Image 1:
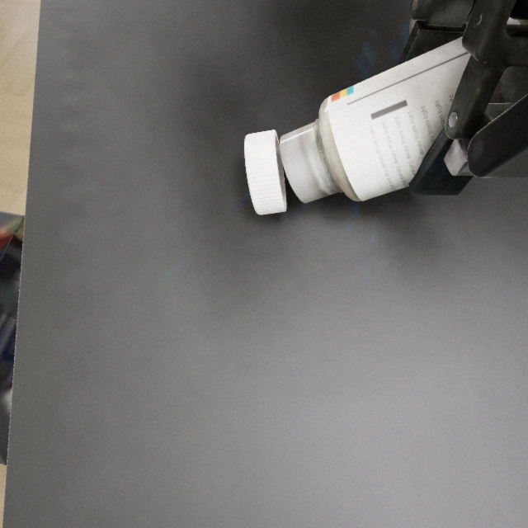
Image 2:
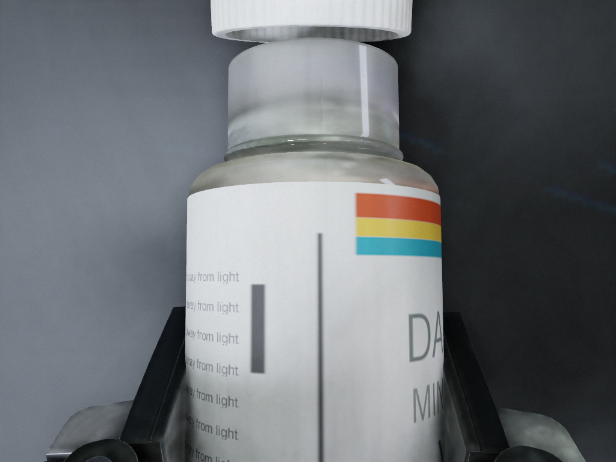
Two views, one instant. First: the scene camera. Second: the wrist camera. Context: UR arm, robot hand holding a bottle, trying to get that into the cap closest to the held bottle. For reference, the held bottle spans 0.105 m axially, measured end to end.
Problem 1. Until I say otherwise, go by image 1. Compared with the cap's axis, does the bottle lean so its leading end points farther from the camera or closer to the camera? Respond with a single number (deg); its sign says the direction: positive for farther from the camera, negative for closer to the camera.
14.7
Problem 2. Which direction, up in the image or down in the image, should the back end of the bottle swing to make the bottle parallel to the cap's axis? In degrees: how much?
11.9 degrees down
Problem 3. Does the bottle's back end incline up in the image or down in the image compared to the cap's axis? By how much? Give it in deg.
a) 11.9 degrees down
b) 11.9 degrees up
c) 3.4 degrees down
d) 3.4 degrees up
b
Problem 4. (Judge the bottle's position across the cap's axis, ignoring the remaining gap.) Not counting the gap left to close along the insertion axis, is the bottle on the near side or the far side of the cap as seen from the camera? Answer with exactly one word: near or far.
far
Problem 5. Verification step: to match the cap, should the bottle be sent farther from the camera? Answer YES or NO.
NO
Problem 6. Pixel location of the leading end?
(295, 169)
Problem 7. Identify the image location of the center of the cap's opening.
(280, 171)
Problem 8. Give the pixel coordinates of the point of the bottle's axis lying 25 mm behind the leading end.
(343, 150)
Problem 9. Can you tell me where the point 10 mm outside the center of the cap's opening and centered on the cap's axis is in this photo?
(300, 168)
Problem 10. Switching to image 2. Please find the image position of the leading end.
(313, 73)
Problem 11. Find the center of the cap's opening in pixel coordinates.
(311, 35)
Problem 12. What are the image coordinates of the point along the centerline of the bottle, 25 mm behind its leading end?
(313, 192)
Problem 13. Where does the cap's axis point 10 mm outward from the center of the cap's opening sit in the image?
(311, 86)
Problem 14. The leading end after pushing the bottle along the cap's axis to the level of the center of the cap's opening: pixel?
(313, 36)
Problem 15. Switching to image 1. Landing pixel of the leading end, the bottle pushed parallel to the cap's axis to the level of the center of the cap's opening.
(281, 171)
